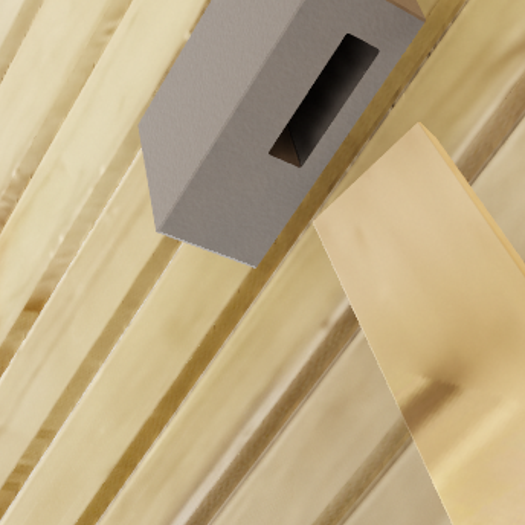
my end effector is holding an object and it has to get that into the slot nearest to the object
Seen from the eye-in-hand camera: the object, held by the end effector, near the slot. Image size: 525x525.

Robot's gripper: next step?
Swing the object's back end 4° to the left and 7° further from the camera, pivoting on its leading end. Twist it 15° anticlockwise, as seen from its back end. Move the object 4.2 mm to the left and 6.4 mm nearer to the camera. Then slide it straight in.
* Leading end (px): (373, 179)
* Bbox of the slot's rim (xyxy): [267, 32, 380, 168]
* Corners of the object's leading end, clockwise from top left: (311, 222), (417, 118), (436, 137), (331, 238)
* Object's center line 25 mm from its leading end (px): (407, 238)
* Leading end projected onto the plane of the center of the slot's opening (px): (351, 121)
